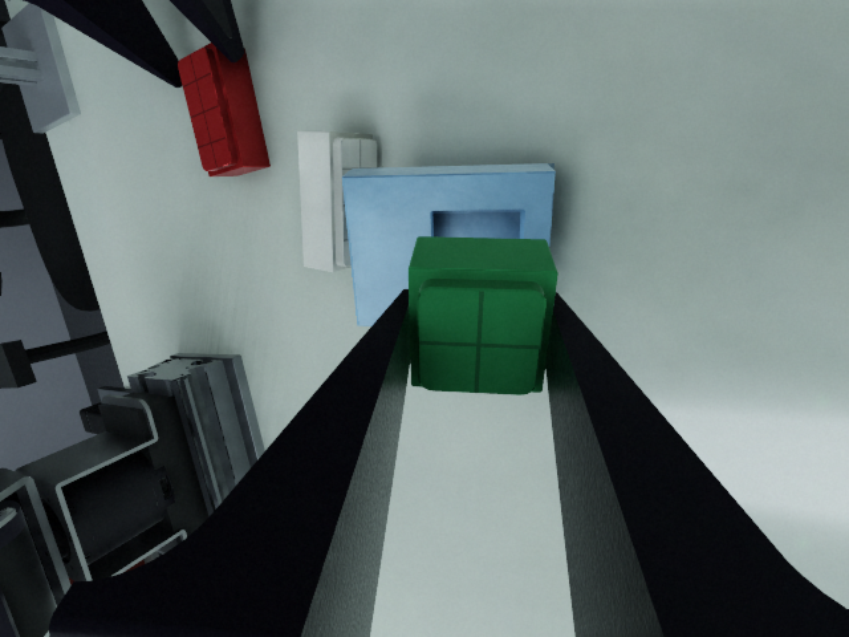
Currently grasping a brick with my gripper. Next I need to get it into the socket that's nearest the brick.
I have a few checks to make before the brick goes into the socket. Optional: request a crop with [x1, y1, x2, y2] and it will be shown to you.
[380, 110, 660, 390]
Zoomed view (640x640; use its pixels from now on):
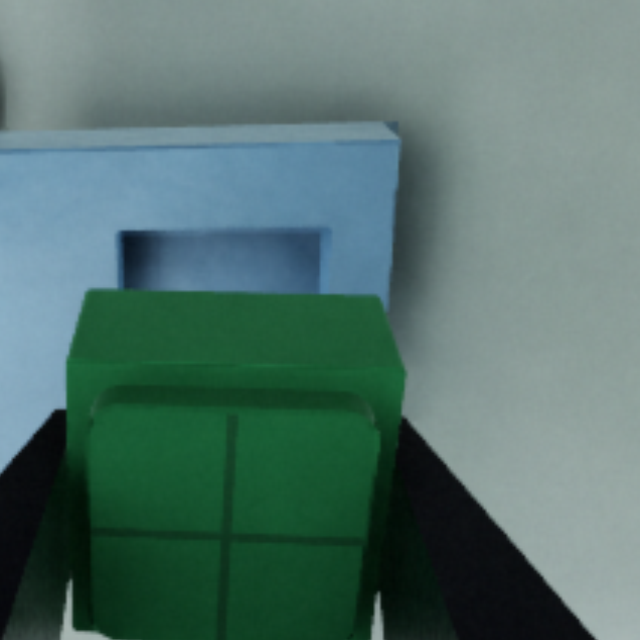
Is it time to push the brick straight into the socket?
Not yet. Swing the brick's back end 4 degrees to the near side, pivoting on its leading end. Move the brick 10 mm to the far side. Then guide it straight in.
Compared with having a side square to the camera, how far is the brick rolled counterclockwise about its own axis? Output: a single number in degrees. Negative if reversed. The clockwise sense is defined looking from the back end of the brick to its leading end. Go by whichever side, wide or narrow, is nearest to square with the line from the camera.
-3
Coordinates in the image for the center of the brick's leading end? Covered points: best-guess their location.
(225, 424)
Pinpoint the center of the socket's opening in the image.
(222, 332)
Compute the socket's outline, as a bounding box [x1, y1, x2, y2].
[115, 226, 332, 428]
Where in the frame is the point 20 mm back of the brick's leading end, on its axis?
(226, 515)
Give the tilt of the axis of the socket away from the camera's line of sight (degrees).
18 degrees
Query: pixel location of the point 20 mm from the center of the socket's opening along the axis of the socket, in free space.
(224, 373)
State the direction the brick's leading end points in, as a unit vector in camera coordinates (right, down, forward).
[0.09, -0.48, 0.87]
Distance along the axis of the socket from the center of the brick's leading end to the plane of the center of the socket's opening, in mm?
63 mm
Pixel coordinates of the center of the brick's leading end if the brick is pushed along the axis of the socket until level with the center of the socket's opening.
(215, 277)
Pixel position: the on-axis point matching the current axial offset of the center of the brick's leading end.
(233, 499)
